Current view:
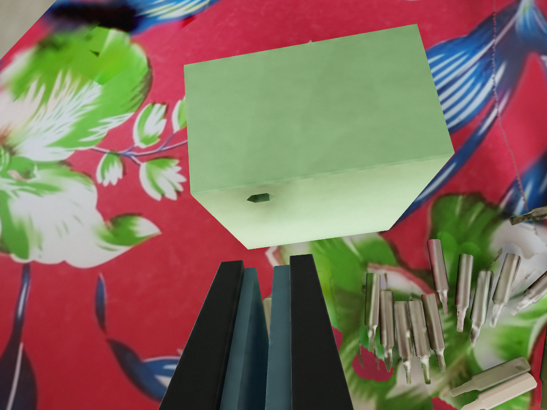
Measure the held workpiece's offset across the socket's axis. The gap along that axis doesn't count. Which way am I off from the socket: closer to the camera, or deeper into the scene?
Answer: Deeper into the scene.

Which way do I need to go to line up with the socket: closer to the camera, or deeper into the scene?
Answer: Closer to the camera.

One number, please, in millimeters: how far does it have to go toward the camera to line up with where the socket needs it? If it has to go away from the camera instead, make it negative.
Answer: +4.4 mm

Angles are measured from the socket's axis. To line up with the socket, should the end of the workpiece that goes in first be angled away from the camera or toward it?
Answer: away

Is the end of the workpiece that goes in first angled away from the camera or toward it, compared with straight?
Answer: toward

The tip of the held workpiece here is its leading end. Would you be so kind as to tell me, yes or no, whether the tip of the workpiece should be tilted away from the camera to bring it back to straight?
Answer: Yes
